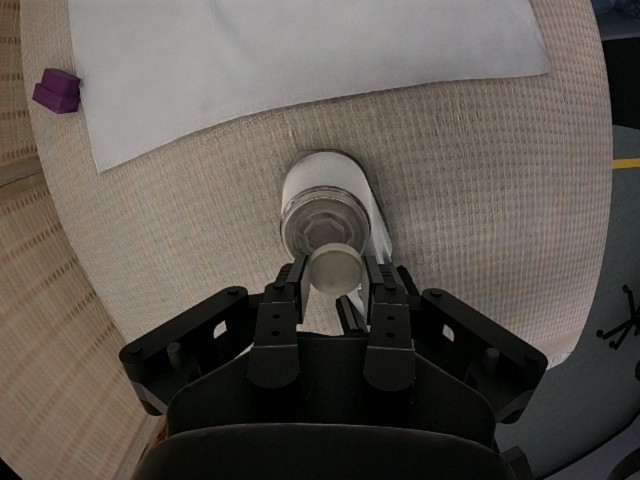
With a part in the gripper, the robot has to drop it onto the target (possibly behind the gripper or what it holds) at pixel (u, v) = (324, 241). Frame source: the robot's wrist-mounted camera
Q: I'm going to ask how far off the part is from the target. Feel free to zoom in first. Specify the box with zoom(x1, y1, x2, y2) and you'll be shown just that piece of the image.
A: zoom(280, 230, 410, 360)
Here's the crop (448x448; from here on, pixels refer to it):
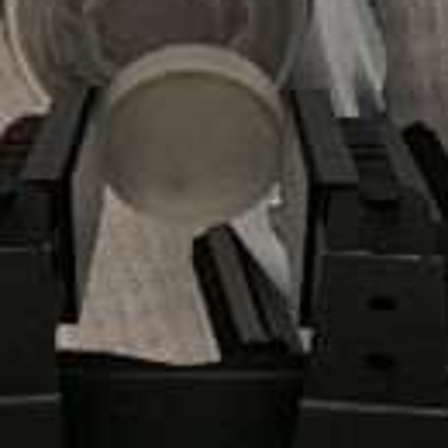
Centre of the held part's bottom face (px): (191, 125)
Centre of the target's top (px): (153, 38)
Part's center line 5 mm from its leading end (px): (191, 142)
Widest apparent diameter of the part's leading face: 183 px
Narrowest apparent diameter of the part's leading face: 155 px
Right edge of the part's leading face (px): (283, 127)
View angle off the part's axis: 32°
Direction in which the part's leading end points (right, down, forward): [0.05, -0.45, 0.89]
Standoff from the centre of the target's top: 4.9 mm
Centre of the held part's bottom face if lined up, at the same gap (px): (153, 51)
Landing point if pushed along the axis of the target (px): (191, 112)
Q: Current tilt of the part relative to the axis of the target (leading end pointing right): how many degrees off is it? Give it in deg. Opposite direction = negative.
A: 1
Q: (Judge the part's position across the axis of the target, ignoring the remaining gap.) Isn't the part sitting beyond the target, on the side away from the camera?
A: Yes
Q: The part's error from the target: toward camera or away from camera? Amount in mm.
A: Away from camera, 13.4 mm.
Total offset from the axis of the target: 14.9 mm
